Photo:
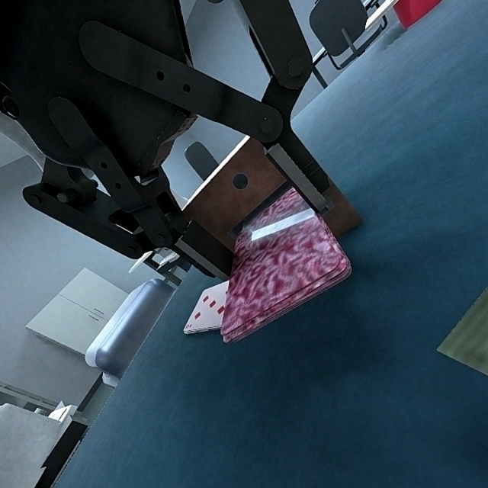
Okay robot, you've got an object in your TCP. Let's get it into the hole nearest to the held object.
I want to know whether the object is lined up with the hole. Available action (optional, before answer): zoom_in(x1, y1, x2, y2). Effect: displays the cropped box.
zoom_in(140, 120, 370, 350)
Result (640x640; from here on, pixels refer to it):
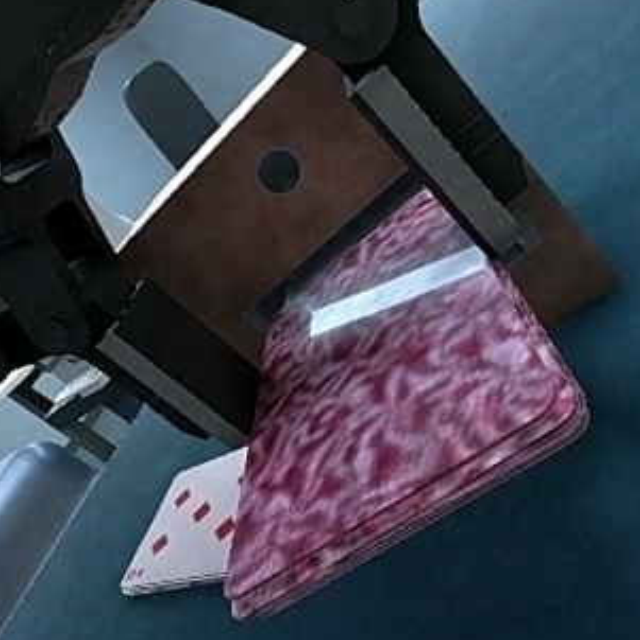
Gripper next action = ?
Shift the object 2.6 mm toward the viewer. Then push it straight in.
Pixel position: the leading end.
(356, 259)
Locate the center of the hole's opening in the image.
(351, 245)
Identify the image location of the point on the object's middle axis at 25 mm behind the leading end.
(362, 305)
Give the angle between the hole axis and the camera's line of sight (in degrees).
23 degrees
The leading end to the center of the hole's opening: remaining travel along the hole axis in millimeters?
2.9 mm
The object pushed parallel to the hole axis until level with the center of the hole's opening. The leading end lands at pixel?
(356, 254)
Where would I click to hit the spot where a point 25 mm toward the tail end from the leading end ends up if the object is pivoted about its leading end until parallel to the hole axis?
(360, 305)
